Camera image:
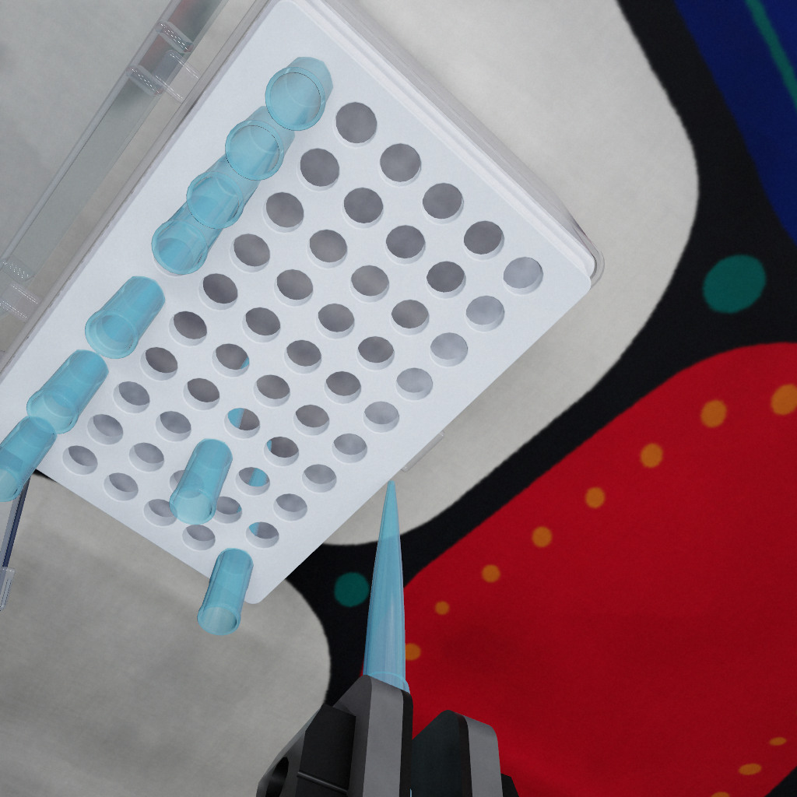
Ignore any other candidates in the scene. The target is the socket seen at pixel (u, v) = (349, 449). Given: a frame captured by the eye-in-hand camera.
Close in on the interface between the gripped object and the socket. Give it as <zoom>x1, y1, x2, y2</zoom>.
<zoom>250, 380, 460, 590</zoom>
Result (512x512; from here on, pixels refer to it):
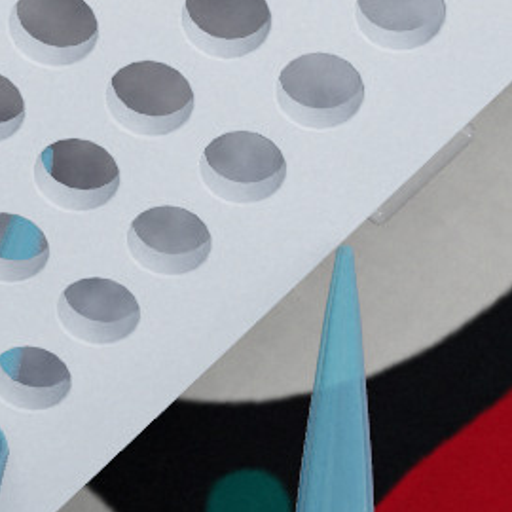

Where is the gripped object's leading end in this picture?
(344, 251)

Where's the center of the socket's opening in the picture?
(242, 169)

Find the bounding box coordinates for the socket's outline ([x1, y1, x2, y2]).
[200, 133, 284, 204]

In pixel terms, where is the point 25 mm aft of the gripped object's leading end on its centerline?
(336, 456)

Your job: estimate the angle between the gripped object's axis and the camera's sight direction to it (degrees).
39.7 degrees

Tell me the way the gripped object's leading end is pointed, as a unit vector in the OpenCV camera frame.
[0.02, -0.55, 0.83]

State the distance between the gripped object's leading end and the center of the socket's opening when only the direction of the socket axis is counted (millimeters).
3.5 mm

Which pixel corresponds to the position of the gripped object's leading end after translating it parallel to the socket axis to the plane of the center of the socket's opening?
(345, 229)

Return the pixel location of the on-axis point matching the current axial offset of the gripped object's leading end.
(239, 189)

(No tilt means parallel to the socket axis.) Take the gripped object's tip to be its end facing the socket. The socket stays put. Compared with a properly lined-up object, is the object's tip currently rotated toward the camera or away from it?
The tip is rotated 5.6° toward the camera.

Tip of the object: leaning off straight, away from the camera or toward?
Toward

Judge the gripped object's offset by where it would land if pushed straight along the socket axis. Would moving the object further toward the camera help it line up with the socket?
Yes

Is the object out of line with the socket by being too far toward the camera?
No

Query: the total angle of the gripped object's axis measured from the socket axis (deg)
5.6 degrees
